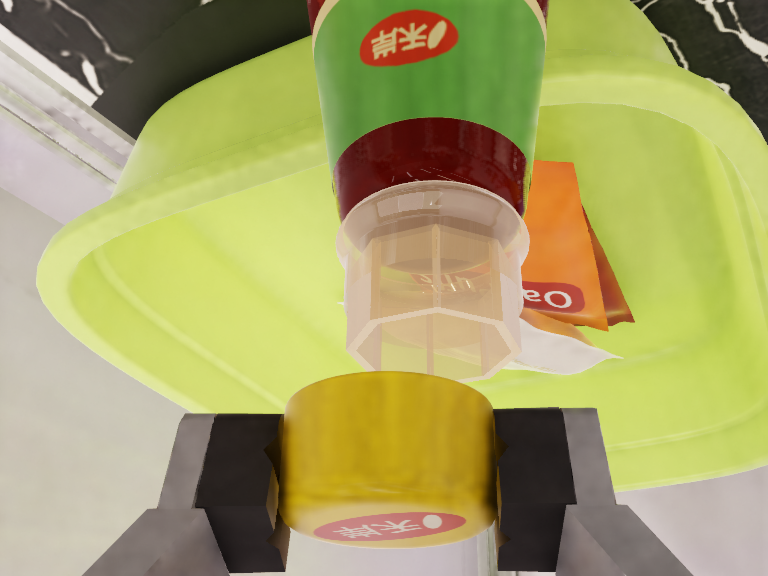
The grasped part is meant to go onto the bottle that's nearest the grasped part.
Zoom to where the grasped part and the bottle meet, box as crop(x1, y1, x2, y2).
crop(220, 166, 630, 576)
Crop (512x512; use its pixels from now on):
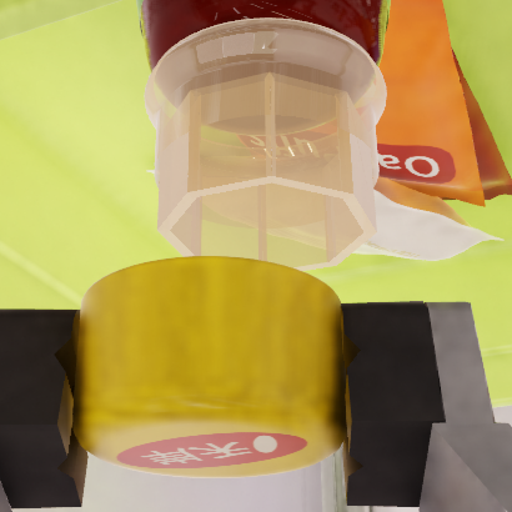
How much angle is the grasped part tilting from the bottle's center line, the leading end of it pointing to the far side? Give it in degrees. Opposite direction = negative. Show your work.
If it were straight, the grasped part would be seen about 67° from end-on
It's seen about 68° from end-on
Its rear end leans 68 - 67 = 1° to the far side, so its leading end points to the near side
Answer: -1
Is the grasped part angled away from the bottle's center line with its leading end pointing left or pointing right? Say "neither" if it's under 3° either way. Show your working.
Leading end at [211, 308]
10 mm back along its center line: [210, 390]
If it were straight, that would be at [210, 389]
The difference has a component of 0.2 px right
At about 8.71 px/mm, that's 0.2 / 8.71 = 0.0 mm
Its rear end leans asin(0.0 / 10) = 0° that way
Answer: neither
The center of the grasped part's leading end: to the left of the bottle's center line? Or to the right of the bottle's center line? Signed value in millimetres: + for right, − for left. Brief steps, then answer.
Leading end at [211, 308], bottle at [267, 231]
Gap along the axis ≈ 6.9 mm
Pushed straight on, it lands at [212, 256]
Its miss has a component of 56.0 px left
Scale that way ≈ 8.32 px/mm
Offset = 56.0 / 8.32 = 6.7 mm
Answer: -6.7
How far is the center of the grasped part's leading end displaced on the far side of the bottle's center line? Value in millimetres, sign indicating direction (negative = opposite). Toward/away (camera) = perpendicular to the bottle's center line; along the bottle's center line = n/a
6.7
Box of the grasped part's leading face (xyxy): [81, 254, 341, 352]
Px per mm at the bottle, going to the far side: 3.9
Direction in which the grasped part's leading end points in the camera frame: [0.01, -0.86, 0.50]
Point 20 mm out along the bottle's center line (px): [270, 397]
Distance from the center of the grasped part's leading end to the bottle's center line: 9.5 mm
